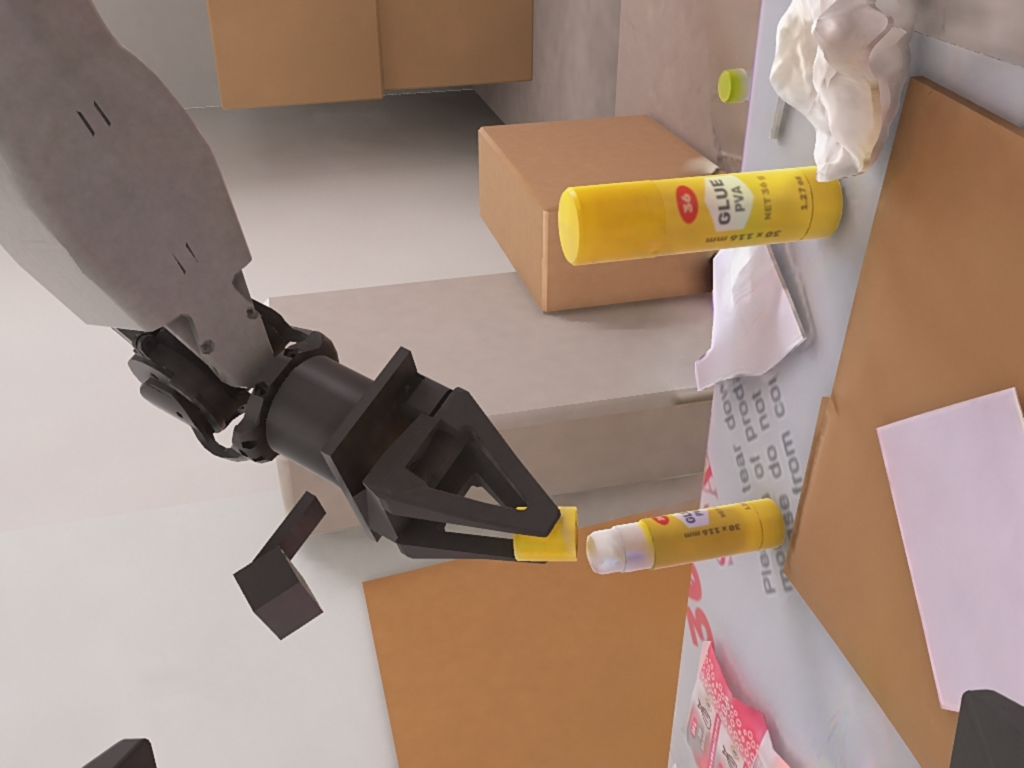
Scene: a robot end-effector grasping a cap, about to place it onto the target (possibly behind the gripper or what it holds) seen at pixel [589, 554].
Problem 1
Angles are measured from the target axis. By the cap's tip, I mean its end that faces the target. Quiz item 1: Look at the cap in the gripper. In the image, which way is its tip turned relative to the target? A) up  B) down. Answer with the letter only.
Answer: B
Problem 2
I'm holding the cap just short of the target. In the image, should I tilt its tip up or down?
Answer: Up
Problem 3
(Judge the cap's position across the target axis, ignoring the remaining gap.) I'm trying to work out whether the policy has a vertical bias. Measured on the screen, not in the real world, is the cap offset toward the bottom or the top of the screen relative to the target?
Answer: Top
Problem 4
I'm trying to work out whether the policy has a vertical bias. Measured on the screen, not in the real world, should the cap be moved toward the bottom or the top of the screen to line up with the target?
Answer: Bottom
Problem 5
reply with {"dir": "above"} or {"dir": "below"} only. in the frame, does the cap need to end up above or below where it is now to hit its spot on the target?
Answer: {"dir": "below"}
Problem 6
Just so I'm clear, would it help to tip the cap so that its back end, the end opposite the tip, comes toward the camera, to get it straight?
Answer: Yes
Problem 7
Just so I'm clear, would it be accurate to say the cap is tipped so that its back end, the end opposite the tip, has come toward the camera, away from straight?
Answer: No
